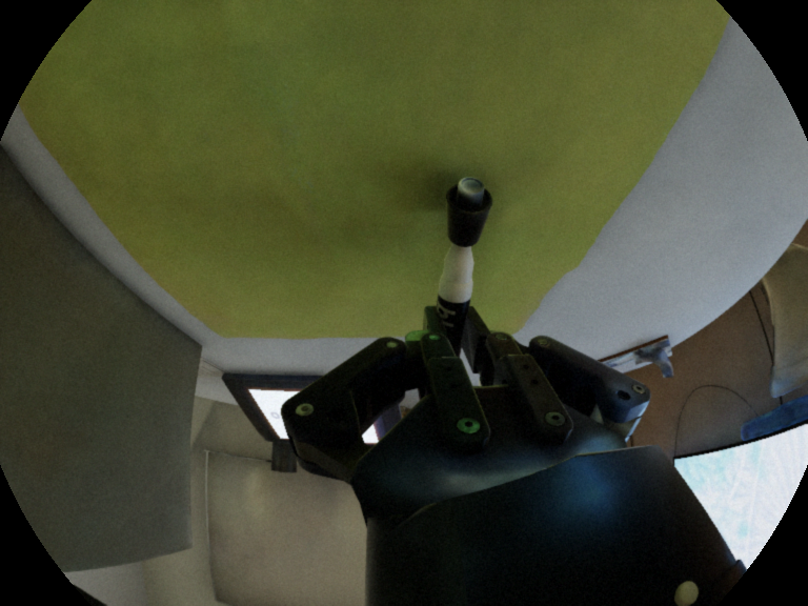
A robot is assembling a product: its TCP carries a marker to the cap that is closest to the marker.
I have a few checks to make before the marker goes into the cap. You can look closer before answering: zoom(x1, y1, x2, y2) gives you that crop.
zoom(420, 210, 540, 330)
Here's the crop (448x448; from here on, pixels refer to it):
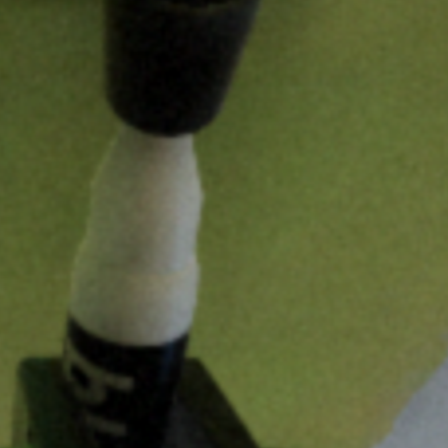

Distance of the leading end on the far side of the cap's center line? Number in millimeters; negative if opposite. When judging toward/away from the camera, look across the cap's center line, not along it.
-2

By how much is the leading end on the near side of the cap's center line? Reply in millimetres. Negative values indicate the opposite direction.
2

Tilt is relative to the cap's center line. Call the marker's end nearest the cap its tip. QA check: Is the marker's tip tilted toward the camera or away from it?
The tip is tilted 28° away from the camera.
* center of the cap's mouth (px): (163, 88)
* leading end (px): (156, 119)
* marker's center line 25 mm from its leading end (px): (133, 287)
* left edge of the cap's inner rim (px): (105, 77)
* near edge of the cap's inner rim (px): (155, 134)
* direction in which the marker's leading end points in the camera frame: [0.03, -0.81, -0.59]
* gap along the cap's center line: 3 mm
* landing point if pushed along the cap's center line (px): (159, 102)
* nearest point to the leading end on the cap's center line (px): (160, 106)
